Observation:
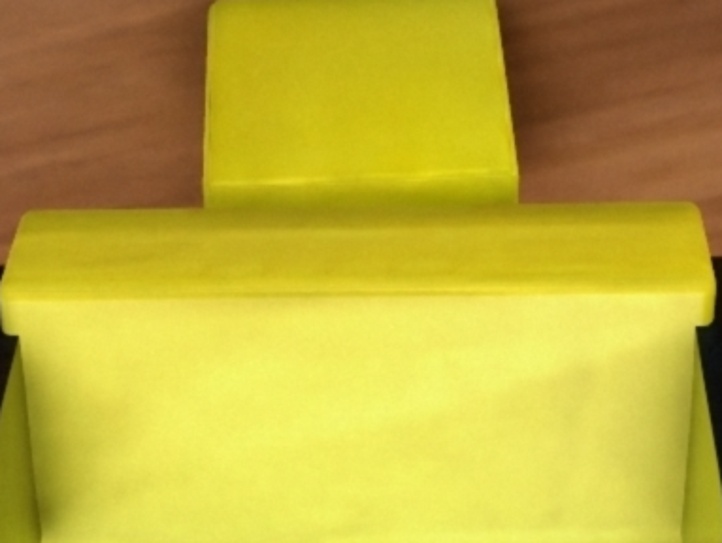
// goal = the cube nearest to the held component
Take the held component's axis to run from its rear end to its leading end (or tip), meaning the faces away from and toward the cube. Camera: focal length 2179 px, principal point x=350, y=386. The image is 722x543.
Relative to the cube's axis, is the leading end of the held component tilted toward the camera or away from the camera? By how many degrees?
away, 11 degrees

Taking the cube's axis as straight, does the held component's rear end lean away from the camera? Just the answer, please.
no

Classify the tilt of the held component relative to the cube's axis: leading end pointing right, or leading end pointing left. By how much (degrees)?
right, 3 degrees

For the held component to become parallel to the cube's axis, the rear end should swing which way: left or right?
right

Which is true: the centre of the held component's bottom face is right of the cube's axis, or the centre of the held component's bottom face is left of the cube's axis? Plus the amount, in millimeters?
left, 0.2 mm

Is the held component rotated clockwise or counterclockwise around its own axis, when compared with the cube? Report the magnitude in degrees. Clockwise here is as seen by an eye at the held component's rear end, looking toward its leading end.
clockwise, 1 degree

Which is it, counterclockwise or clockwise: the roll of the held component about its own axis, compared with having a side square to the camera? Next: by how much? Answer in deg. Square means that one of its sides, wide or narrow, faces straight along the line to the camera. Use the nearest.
counterclockwise, 3 degrees

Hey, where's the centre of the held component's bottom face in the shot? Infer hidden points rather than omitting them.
x=362, y=339

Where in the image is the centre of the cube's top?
x=361, y=296

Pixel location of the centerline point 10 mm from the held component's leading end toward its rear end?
x=360, y=398

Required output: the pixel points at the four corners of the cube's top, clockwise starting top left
x=192, y=182, x=520, y=166, x=514, y=399, x=217, y=414

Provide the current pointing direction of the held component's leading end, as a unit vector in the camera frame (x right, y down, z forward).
[0.02, -0.54, 0.84]

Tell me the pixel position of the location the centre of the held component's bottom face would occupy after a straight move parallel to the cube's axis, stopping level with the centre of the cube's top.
x=359, y=297
